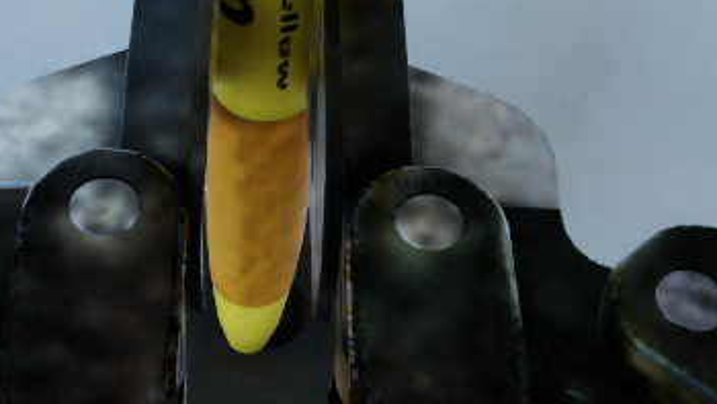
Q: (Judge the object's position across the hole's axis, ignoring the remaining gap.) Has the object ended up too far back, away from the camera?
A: No
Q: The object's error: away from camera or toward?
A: Toward the camera.
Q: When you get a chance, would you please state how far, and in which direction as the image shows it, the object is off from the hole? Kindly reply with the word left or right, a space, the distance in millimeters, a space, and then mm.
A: left 2.0 mm
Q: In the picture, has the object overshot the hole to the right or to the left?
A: It has overshot to the left.
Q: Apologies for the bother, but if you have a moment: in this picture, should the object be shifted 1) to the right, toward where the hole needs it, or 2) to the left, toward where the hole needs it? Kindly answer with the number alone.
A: 1
